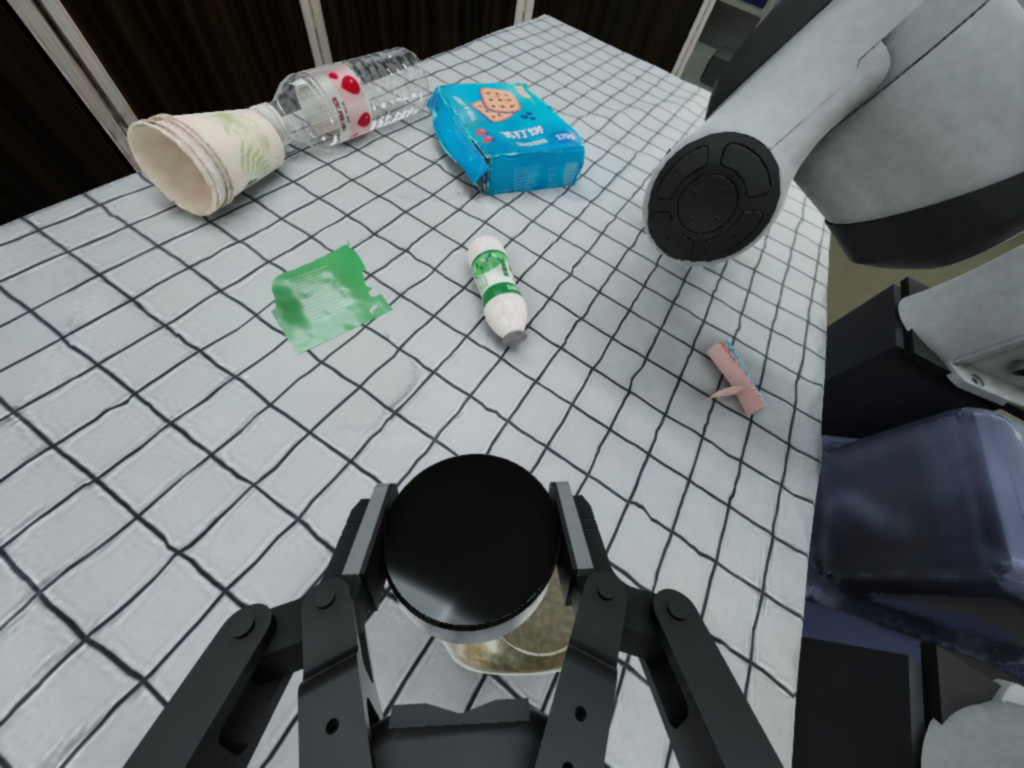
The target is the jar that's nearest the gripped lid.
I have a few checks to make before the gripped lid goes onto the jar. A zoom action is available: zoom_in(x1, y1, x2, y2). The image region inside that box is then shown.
zoom_in(270, 298, 740, 768)
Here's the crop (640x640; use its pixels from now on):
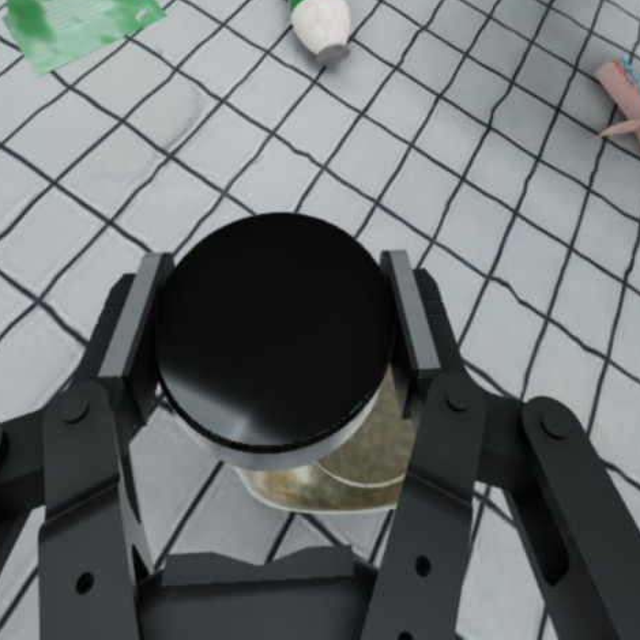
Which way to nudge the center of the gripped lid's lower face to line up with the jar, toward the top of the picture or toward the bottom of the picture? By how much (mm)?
down, 12.5 mm
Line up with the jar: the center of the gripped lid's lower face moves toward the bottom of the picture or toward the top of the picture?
down
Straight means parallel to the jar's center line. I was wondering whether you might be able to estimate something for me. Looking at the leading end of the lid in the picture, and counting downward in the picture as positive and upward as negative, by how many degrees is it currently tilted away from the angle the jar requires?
+19°
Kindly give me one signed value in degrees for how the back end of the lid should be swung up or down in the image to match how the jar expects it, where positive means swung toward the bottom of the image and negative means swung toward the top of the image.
+19°
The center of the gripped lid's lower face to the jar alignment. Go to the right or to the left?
right
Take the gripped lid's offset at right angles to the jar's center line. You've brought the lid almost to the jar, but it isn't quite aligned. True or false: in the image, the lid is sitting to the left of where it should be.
True
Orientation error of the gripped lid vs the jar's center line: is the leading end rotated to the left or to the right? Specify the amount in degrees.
right, 6°
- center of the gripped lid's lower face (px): (277, 337)
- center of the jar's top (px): (369, 385)
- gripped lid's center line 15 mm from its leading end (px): (276, 313)
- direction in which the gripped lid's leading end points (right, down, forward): [-0.05, 0.74, 0.67]
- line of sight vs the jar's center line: 14°
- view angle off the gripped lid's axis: 23°
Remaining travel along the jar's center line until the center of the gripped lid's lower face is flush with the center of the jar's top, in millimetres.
Unclear from nearly end-on: roughly 11 to 29 mm. A look from the side would settle it.
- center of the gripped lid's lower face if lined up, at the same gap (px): (386, 387)
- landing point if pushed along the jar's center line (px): (273, 341)
